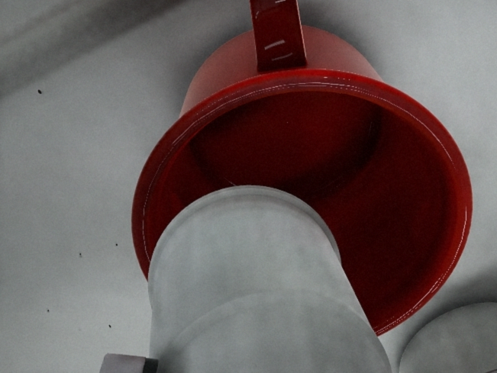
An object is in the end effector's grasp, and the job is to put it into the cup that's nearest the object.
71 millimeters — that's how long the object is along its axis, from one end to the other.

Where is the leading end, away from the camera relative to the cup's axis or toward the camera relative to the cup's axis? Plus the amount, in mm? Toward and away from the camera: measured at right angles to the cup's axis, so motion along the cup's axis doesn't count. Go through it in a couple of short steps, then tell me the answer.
Leading end at (247, 277), cup at (306, 237)
Gap along the axis ≈ 15.3 mm
Pushed straight in, it lands at (247, 239)
Its miss has a component of 3.5 px toward the camera
Scale that way ≈ 3.09 px/mm
Offset = 3.5 / 3.09 = 1.1 mm
Final answer: Toward, 1.1 mm
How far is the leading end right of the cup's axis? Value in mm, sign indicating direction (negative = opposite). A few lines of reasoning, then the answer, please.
Leading end at (247, 277), cup at (306, 237)
Gap along the axis ≈ 15.3 mm
Pushed straight in, it lands at (247, 239)
Its miss has a component of 59.6 px left
Scale that way ≈ 3.75 px/mm
Offset = 59.6 / 3.75 = 15.9 mm
Final answer: -15.9
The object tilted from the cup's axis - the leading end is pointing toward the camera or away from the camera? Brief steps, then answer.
If it were straight, the object would be seen about 39° from end-on
It's seen about 24° from end-on
Its back end leans 39 - 24 = 15° toward the camera, so its leading end points away from the camera
Final answer: Away
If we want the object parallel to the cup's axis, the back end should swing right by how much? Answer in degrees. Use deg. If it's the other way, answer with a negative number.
-6
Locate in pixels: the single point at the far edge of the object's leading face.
(258, 362)
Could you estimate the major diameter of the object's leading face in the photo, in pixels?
192 px
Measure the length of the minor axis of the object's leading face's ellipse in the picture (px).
177 px
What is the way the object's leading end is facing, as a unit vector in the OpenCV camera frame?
[-0.17, -0.17, 0.97]
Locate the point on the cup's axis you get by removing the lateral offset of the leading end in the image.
(313, 274)
